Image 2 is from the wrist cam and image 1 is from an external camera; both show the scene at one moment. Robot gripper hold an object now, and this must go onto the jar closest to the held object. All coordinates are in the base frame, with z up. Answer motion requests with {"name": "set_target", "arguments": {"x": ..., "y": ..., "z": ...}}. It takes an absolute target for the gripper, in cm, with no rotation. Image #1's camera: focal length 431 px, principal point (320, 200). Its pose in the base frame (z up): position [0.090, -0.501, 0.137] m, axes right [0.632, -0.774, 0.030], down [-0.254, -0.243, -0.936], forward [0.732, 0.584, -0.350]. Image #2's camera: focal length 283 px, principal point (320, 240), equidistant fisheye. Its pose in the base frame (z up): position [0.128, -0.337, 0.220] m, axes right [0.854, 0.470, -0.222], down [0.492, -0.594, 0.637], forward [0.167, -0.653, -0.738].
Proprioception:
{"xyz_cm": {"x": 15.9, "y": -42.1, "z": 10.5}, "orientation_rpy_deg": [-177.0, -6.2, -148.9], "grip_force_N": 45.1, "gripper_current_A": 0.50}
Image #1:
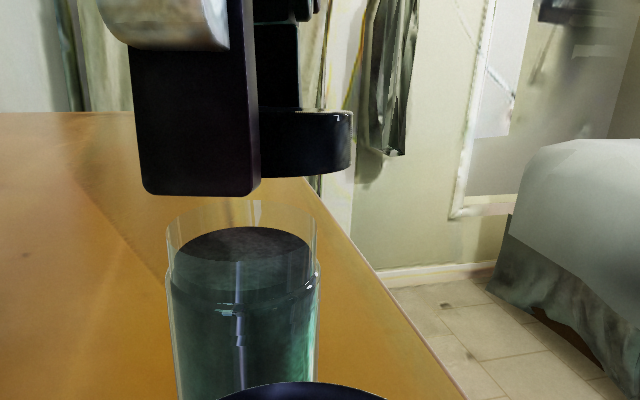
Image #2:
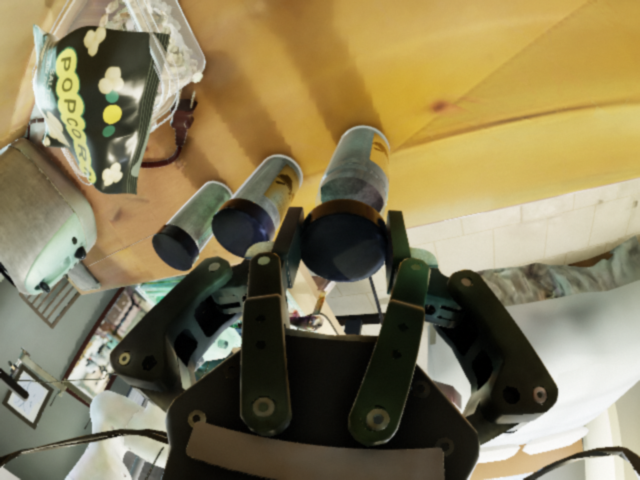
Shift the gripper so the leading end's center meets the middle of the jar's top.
{"name": "set_target", "arguments": {"x": 15.6, "y": -41.6, "z": 7.9}}
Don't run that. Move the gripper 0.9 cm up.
{"name": "set_target", "arguments": {"x": 15.9, "y": -42.1, "z": 11.4}}
